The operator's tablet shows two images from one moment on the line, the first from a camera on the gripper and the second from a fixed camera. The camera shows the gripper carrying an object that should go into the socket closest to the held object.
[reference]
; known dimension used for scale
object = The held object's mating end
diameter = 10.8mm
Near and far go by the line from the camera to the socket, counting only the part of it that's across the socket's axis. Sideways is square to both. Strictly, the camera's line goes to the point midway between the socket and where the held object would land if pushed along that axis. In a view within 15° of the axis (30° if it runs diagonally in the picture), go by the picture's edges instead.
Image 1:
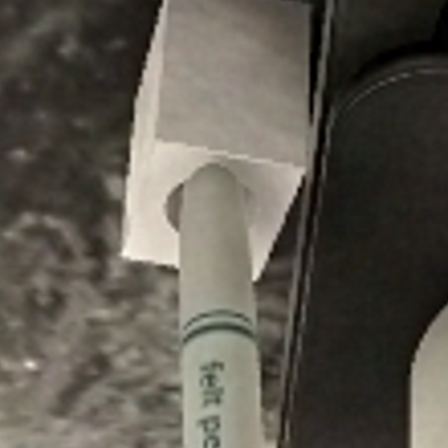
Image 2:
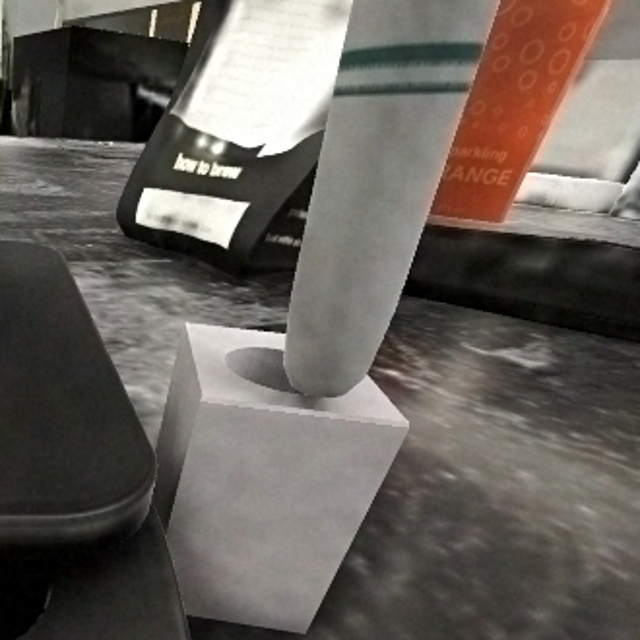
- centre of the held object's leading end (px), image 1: (211, 175)
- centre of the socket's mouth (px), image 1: (211, 209)
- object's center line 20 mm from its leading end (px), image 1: (216, 279)
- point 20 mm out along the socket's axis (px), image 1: (204, 309)
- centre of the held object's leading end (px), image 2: (317, 390)
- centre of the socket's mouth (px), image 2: (281, 368)
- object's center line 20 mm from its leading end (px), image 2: (366, 210)
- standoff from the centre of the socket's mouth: 1 mm
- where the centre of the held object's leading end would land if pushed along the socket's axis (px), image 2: (314, 398)
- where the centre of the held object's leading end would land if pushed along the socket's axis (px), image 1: (211, 170)
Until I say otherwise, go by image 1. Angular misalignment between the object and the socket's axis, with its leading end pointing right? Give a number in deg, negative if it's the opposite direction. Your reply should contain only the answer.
-5
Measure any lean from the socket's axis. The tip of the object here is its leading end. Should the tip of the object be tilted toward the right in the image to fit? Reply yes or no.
yes
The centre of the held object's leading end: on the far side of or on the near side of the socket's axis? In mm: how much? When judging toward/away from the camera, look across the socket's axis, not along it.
8 mm to the near side
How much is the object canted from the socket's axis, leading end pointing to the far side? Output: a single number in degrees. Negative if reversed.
-1
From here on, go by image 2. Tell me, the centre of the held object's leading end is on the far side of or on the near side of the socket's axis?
near side
